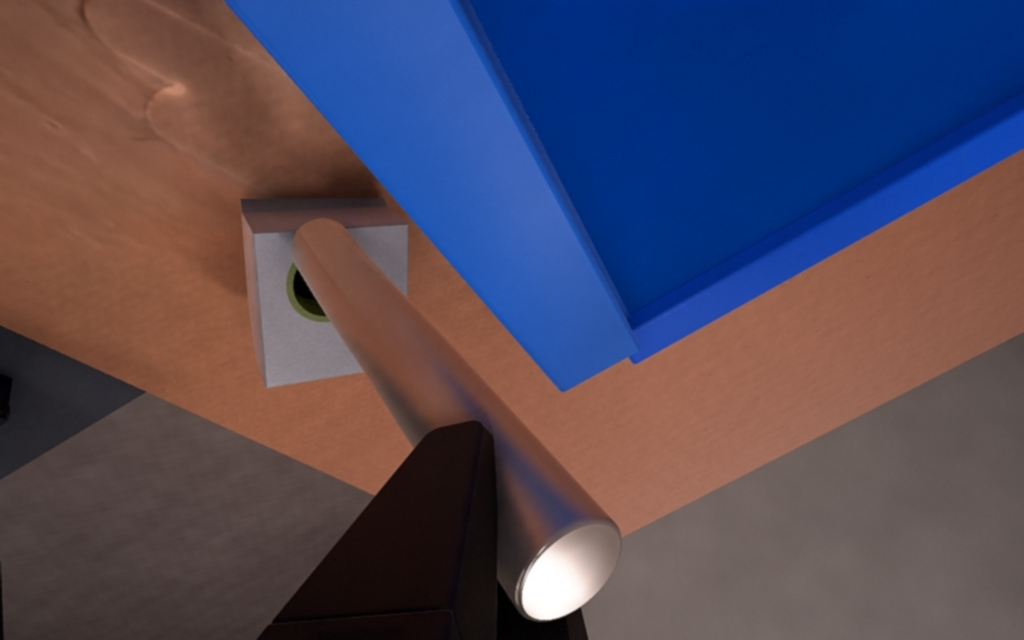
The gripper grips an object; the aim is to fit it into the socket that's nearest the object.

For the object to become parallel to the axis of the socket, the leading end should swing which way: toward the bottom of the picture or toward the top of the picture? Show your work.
Leading end at (319, 245)
50 mm back along its center line: (370, 311)
If it were straight, that would be at (364, 304)
The difference has a component of 8.7 px toward the bottom of the picture
At about 3.67 px/mm, that's 8.7 / 3.67 = 2.4 mm
Its back end leans asin(2.4 / 50) = 3° that way, so its leading end points toward the top of the picture
=> down
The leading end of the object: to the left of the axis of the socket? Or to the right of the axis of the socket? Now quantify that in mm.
2.8 mm left
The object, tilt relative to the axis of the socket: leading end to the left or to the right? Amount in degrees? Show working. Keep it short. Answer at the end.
Leading end at (319, 245)
50 mm back along its center line: (370, 311)
If it were straight, that would be at (364, 304)
The difference has a component of 5.3 px to the right
At about 4.01 px/mm, that's 5.3 / 4.01 = 1.3 mm
Its back end leans asin(1.3 / 50) = 1° that way, so its leading end points to the left
=> 1 degree left
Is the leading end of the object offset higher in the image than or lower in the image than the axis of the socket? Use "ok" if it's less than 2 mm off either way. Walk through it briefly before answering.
Leading end at (319, 245), socket at (329, 282)
Gap along the axis ≈ 6.6 mm
Pushed straight in, it lands at (315, 239)
Its miss has a component of 44.9 px toward the top of the picture
Scale that way ≈ 2.94 px/mm
Offset = 44.9 / 2.94 = 15.3 mm
=> higher
